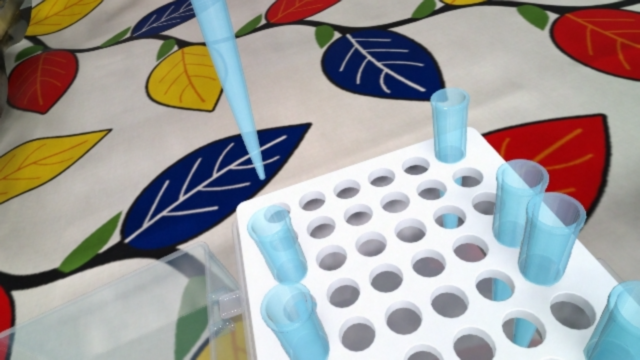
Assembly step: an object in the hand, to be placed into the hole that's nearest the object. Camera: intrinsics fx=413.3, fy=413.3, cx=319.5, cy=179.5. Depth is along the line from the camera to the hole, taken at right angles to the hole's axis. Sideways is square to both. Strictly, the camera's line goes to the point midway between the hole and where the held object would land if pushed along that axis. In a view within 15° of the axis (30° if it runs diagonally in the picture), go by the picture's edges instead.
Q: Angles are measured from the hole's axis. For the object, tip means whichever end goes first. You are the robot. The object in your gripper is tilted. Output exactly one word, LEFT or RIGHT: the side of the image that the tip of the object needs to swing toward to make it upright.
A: RIGHT
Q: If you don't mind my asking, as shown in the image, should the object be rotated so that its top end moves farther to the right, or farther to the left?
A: Its top end should move 5.4° farther to the left.
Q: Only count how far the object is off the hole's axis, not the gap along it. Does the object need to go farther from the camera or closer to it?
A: Closer to the camera, by 2 mm.
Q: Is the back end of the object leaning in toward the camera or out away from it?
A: away
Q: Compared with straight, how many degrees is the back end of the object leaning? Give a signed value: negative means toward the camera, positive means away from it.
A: +7.5°
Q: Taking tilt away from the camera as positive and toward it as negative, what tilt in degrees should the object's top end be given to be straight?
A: -7.5°
